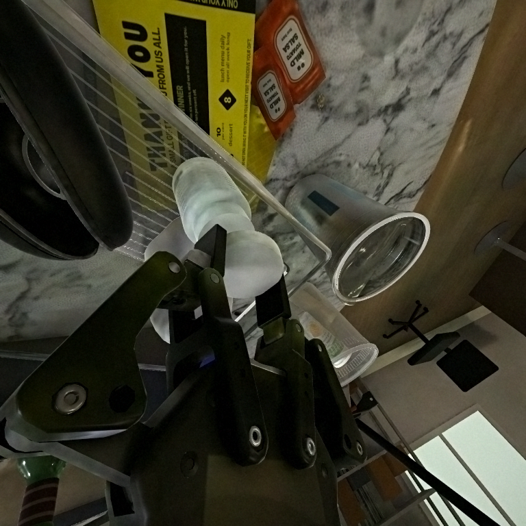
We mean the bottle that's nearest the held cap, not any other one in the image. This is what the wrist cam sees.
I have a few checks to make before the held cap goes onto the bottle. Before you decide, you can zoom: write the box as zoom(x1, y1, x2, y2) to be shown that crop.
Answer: zoom(160, 190, 300, 330)
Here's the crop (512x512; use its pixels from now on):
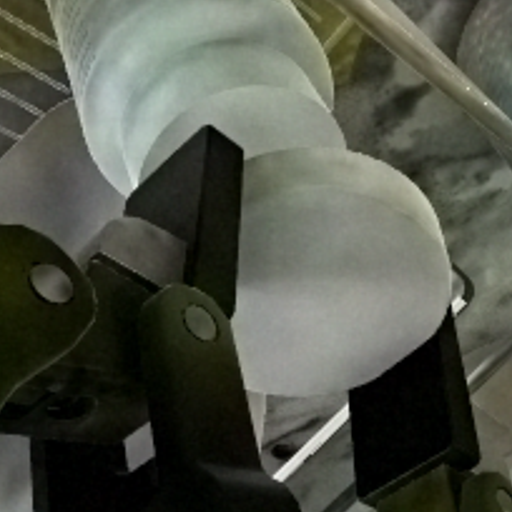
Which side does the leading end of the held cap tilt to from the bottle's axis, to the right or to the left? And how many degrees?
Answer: right, 14°
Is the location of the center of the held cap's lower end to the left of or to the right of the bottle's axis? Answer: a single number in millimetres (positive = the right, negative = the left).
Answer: +3
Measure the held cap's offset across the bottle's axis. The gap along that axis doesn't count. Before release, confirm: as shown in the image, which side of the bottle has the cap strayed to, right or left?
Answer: Right
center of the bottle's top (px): [247, 182]
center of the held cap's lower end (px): [305, 259]
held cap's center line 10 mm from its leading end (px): [310, 300]
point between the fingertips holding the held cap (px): [298, 242]
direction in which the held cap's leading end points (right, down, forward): [-0.13, -0.66, 0.74]
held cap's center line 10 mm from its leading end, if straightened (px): [326, 297]
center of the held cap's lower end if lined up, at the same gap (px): [291, 265]
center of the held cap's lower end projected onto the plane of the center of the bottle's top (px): [260, 177]
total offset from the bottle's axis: 3 mm
